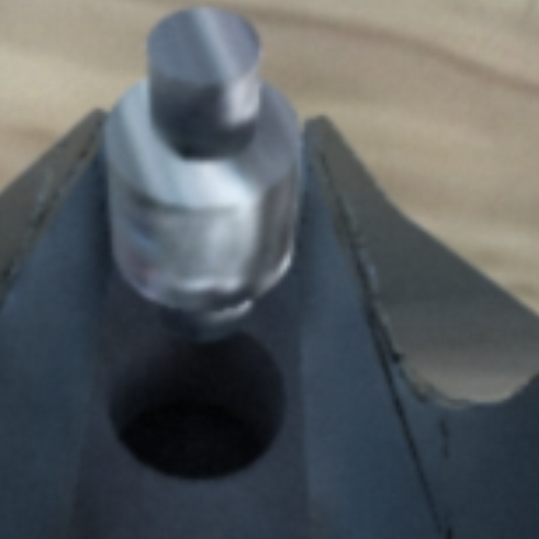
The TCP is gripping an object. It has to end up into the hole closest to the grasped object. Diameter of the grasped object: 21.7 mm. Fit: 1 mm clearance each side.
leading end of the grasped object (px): (202, 299)
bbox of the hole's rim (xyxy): [106, 318, 285, 479]
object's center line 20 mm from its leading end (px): (203, 193)
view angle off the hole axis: 31°
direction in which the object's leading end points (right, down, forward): [-0.03, 0.76, 0.65]
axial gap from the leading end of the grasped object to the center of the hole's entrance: 14.9 mm
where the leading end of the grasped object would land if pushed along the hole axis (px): (196, 363)

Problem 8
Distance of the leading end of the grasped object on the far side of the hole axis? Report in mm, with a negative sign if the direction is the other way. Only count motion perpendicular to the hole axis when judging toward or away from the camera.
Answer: +4.7

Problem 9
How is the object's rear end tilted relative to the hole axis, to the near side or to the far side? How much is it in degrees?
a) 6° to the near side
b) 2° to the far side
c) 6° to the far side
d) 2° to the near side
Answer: b

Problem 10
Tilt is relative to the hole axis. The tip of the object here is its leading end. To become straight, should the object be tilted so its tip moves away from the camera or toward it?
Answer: It should be tilted so its tip moves away from the camera.

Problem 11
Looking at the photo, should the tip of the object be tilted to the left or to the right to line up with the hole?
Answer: To the left.

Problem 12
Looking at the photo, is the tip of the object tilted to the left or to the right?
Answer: To the right.
